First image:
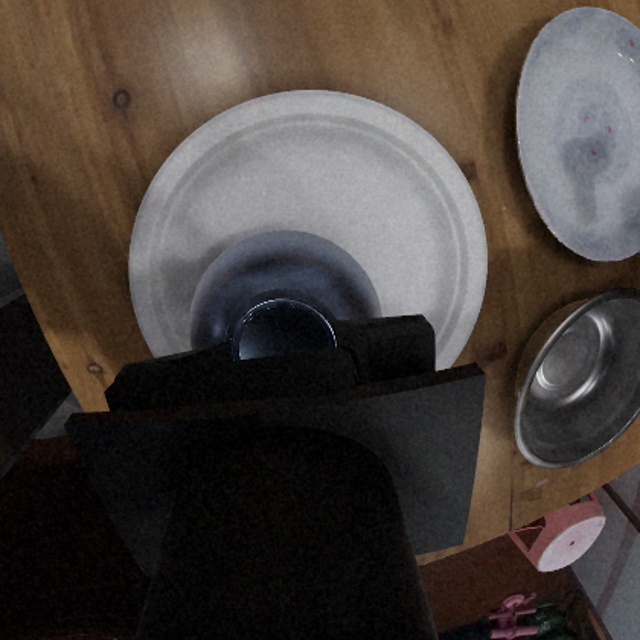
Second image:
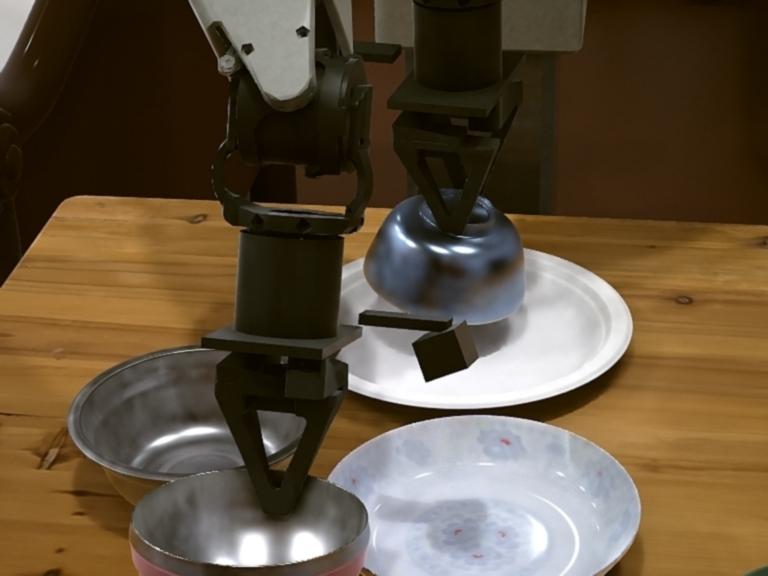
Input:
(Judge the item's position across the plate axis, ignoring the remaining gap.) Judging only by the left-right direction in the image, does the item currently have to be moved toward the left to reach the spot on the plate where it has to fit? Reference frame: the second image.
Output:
No
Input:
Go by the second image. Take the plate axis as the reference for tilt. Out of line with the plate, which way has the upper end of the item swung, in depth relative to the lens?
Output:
Toward the lens
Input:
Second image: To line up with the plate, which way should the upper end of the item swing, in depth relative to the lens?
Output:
Away from the lens
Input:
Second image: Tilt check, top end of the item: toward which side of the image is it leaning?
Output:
Right
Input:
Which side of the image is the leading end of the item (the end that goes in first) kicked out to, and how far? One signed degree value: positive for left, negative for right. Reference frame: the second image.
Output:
11.0°
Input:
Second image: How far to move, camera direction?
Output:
24.6 mm toward the camera.
